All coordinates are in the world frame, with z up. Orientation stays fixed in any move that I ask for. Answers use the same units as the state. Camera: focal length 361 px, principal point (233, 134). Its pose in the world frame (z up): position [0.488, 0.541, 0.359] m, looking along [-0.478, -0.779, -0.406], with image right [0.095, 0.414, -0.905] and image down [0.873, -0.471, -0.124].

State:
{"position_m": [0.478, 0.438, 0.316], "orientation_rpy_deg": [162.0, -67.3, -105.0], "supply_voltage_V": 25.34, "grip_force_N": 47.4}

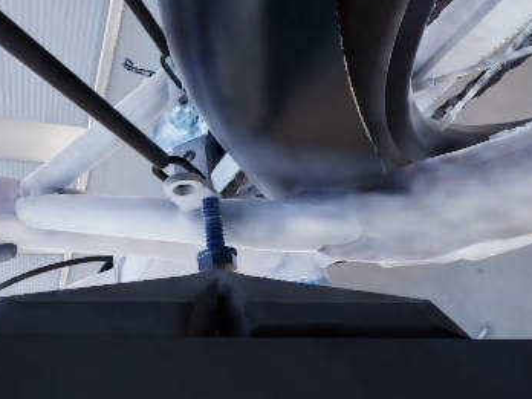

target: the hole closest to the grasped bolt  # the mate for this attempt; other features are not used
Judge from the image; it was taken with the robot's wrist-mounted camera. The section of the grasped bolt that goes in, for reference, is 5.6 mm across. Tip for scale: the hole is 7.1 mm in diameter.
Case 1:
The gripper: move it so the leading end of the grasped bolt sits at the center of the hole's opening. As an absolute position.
[0.475, 0.439, 0.325]

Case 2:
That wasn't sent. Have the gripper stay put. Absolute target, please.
[0.478, 0.438, 0.316]

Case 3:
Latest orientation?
[162.0, -67.3, -105.0]
